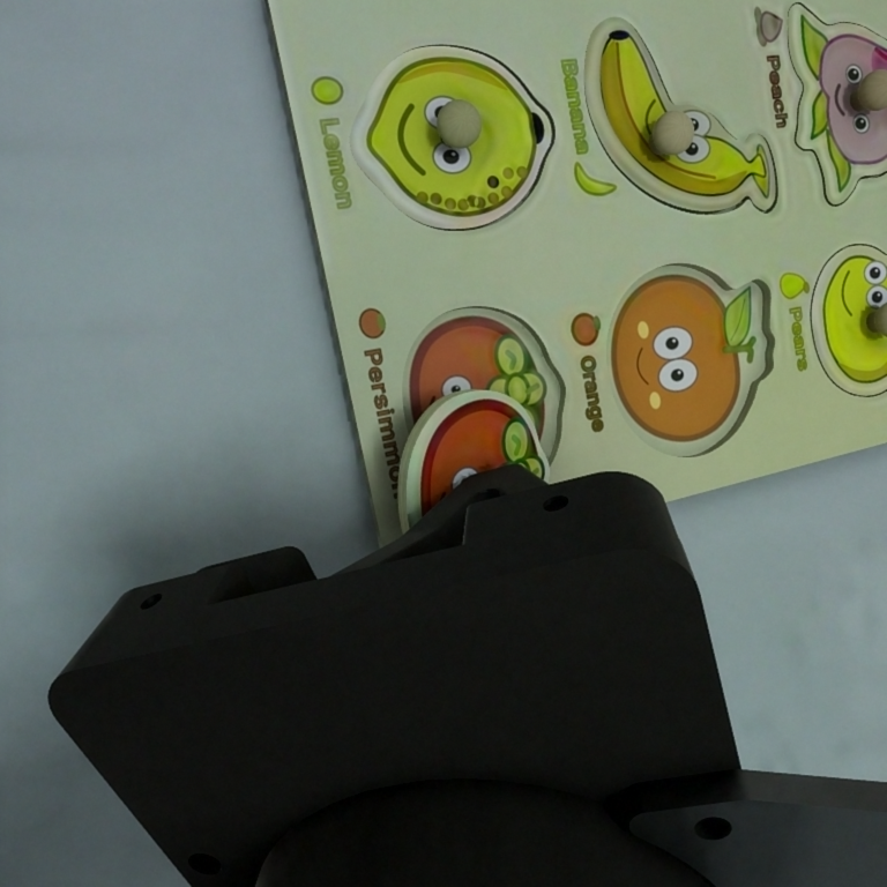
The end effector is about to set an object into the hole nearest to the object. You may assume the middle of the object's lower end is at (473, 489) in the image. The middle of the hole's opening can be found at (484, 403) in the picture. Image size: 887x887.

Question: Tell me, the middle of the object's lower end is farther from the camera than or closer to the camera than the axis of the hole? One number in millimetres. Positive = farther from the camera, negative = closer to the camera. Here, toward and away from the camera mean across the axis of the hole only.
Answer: -4.4
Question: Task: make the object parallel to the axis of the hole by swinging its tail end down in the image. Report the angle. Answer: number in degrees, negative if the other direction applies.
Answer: -3
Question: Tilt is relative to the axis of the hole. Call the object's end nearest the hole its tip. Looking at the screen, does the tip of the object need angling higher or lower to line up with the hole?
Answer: Lower
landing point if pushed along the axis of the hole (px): (458, 484)
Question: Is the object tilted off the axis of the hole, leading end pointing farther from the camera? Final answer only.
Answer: no
